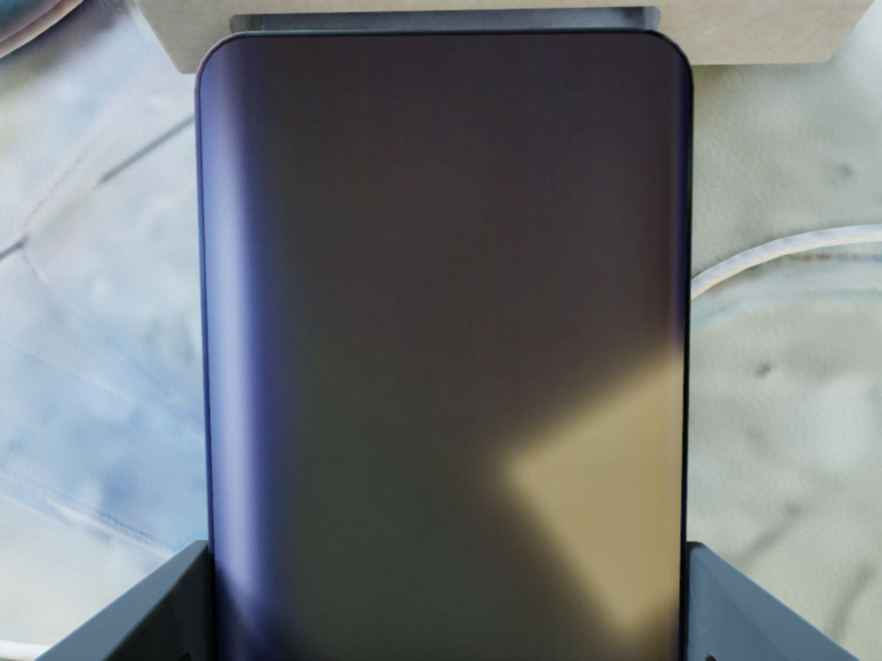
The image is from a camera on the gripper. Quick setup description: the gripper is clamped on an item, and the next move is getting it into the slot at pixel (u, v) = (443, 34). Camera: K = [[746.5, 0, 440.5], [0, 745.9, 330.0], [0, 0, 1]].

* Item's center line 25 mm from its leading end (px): [444, 224]
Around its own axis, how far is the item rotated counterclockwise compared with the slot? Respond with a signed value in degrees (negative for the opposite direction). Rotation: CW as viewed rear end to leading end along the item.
-1
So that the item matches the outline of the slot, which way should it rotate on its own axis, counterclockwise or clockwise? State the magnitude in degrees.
1 deg counterclockwise
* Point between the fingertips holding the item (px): [447, 573]
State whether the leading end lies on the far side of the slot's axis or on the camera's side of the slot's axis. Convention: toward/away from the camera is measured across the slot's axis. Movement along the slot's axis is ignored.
Camera's side
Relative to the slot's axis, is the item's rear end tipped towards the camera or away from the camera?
Away
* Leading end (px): [443, 32]
